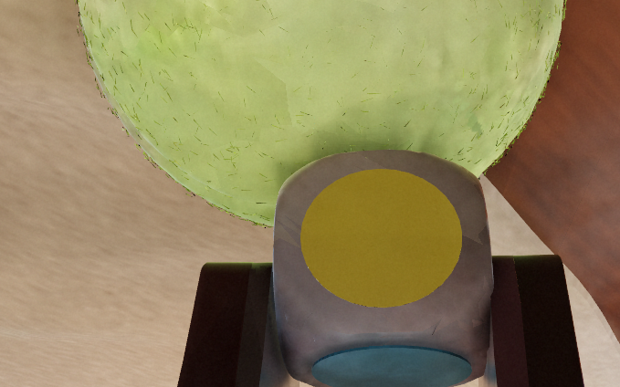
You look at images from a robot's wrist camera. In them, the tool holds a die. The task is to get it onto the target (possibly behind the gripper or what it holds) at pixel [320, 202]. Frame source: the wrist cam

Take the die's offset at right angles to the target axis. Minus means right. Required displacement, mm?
7.0 mm
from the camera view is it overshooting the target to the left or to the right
to the right
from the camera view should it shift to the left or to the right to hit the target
to the left
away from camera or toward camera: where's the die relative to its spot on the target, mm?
toward camera, 11.9 mm
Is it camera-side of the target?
Yes.
